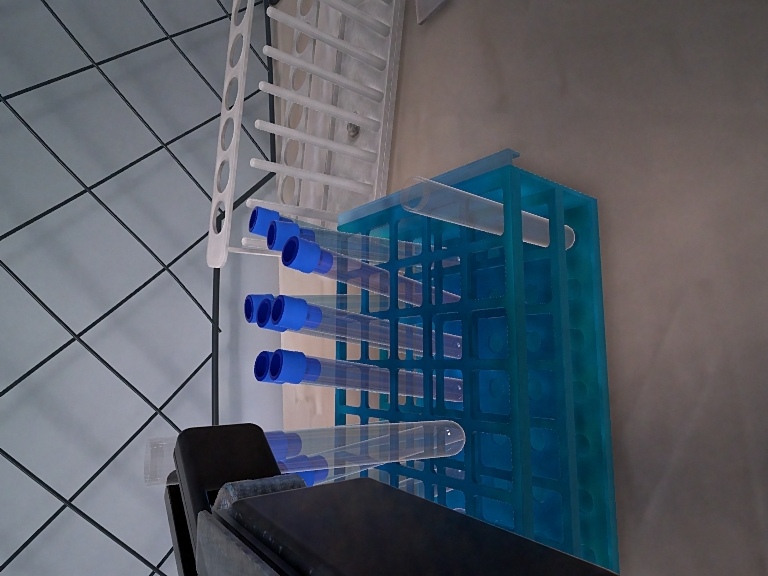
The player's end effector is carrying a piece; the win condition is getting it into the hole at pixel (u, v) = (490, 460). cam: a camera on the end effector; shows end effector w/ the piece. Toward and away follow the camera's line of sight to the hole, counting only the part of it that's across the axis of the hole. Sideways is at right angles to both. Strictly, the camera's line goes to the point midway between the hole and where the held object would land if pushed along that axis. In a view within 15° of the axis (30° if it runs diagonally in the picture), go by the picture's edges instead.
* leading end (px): (461, 436)
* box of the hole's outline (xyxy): [470, 430, 512, 493]
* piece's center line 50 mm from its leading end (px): (331, 447)
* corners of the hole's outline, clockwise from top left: (470, 430), (510, 436), (512, 493), (471, 483)
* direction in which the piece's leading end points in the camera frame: [0.85, 0.09, 0.51]
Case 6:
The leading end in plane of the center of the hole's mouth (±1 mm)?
no
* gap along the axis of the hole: 12.9 mm
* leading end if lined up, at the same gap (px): (466, 465)
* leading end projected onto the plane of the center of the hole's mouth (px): (485, 433)
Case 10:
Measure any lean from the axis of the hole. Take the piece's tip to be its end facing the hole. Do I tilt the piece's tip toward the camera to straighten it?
No.
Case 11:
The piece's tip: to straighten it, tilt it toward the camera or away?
Away, by 8°.
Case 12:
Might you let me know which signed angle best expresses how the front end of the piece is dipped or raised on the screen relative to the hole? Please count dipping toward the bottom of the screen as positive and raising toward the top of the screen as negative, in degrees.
+3°
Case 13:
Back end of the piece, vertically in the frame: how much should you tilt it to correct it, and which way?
3°, down
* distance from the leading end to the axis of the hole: 9.4 mm
